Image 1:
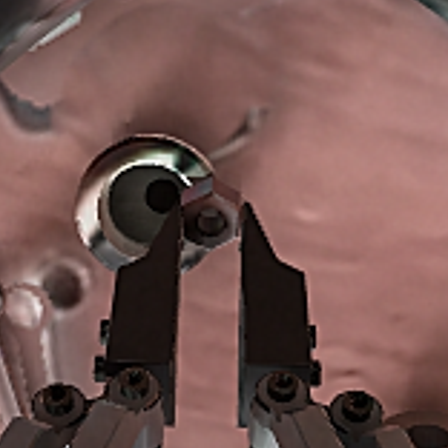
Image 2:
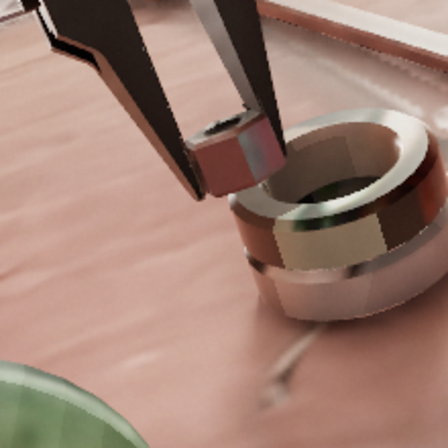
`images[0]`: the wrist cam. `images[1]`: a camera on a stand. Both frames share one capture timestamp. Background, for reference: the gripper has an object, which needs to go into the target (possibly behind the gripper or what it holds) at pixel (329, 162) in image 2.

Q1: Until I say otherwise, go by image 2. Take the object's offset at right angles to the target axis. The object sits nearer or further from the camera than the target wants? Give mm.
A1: Nearer, 6.7 mm.

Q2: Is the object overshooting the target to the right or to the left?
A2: left

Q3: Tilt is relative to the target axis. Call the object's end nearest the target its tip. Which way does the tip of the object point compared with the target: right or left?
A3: Right

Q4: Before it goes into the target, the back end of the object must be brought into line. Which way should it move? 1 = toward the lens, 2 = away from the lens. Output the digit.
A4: 1

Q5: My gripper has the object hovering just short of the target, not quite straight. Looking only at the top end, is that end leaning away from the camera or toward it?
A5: Away from the camera.

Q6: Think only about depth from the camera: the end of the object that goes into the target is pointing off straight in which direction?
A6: Toward the camera
